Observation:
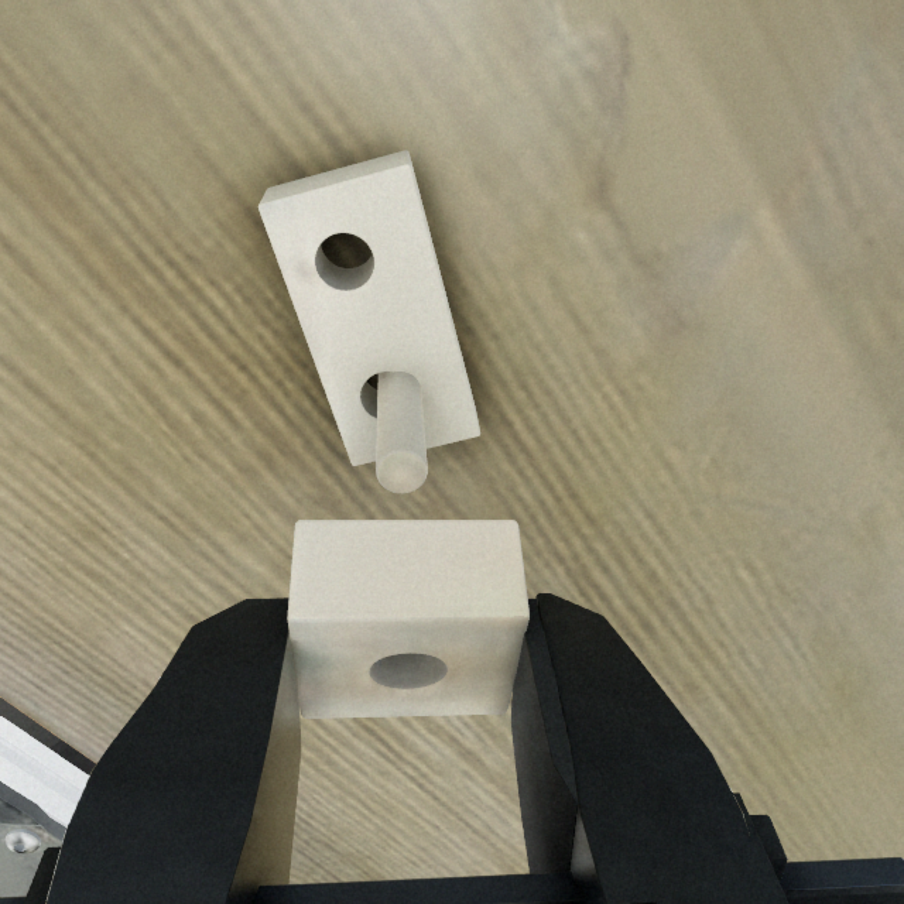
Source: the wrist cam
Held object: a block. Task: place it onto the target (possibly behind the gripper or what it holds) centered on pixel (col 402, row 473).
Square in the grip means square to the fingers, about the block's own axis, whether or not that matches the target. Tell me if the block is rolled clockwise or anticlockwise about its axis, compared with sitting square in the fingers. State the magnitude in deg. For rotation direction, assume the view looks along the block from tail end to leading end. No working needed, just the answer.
2 degrees clockwise
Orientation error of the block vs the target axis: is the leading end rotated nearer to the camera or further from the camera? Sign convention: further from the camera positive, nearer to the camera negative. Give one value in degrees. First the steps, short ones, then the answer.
If it were straight, the block would be seen about 38° from end-on
It's seen about 58° from end-on
Its tail end leans 58 - 38 = 20° further from the camera, so its leading end points nearer to the camera
Final answer: -20
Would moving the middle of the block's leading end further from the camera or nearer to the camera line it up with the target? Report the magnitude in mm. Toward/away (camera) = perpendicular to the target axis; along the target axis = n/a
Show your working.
Leading end at x=405, y=576, target at x=402, y=473
Gap along the axis ≈ 30.4 mm
Pushed straight on, it lands at x=402, y=469
Its miss has a component of 3.7 px nearer to the camera
Scale that way ≈ 4.87 px/mm
Offset = 3.7 / 4.87 = 0.8 mm
Final answer: 0.8 mm further
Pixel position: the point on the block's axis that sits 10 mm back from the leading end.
x=406, y=638
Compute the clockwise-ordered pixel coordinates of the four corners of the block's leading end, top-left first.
x=292, y=517, x=521, y=516, x=498, y=624, x=307, y=627
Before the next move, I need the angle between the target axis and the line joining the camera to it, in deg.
31
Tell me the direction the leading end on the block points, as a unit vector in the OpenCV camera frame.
[-0.05, -0.76, 0.65]
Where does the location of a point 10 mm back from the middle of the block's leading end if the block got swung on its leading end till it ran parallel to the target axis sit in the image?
x=407, y=622
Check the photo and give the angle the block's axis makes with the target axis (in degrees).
20
